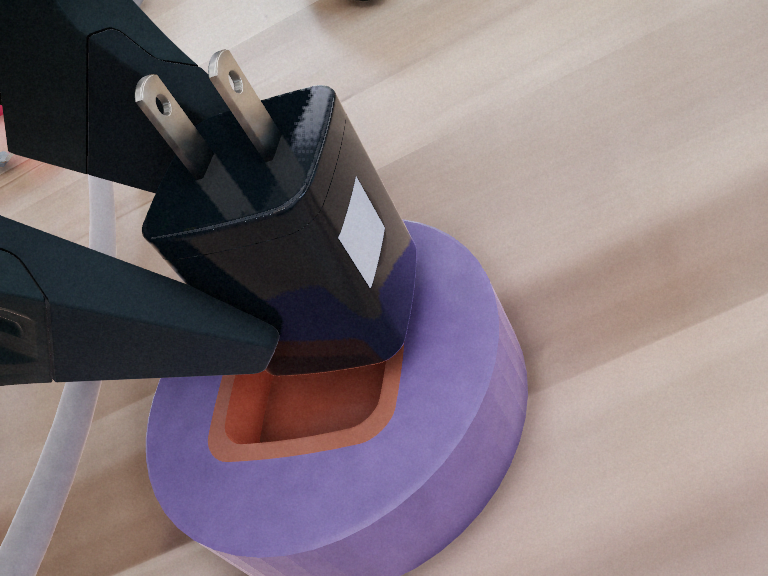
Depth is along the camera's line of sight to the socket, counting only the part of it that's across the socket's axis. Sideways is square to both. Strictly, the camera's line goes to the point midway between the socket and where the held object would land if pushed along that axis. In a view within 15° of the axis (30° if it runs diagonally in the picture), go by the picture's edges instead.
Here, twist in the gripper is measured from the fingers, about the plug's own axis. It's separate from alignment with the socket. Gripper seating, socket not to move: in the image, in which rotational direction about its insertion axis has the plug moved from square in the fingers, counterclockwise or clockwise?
Counterclockwise
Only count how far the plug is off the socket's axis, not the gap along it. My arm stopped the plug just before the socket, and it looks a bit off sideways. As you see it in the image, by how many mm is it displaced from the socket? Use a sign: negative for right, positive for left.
-11.4 mm
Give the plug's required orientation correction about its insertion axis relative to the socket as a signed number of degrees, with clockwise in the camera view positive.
-2°
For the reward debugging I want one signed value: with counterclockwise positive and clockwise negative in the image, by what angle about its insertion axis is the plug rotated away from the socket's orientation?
-2°
